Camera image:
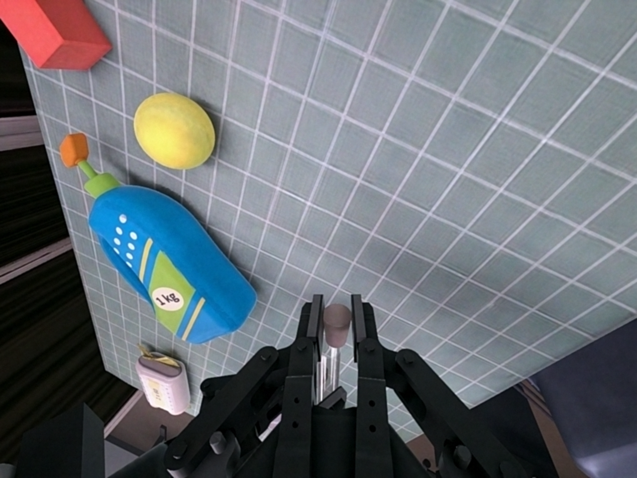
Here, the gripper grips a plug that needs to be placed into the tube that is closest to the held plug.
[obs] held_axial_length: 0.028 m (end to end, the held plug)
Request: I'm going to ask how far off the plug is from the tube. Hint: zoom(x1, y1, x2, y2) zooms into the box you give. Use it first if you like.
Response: zoom(280, 290, 380, 390)
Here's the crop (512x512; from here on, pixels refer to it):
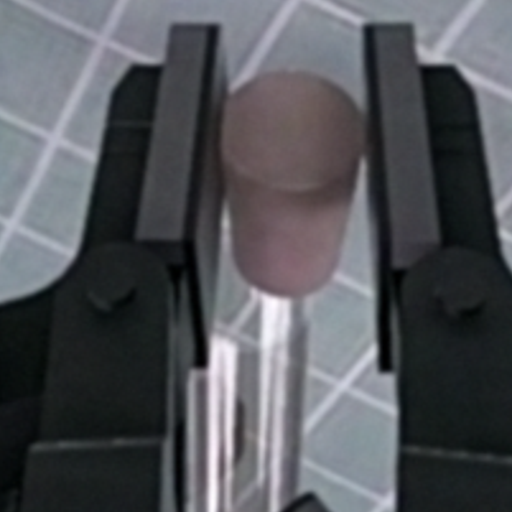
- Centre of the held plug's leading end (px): (285, 251)
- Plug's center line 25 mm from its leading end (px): (291, 138)
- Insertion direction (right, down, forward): [0.00, 0.85, 0.52]
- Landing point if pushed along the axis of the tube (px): (282, 308)
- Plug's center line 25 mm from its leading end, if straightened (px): (291, 130)
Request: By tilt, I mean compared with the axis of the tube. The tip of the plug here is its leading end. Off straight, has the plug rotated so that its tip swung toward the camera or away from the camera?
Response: Away from the camera
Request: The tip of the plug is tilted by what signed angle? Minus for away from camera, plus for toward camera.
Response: -3.0°
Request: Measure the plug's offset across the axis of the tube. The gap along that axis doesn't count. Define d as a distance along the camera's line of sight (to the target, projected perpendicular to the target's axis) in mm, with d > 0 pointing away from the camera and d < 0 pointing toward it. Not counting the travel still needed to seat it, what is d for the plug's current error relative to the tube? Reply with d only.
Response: -3.0
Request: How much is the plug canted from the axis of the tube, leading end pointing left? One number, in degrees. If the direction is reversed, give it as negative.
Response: -0.1
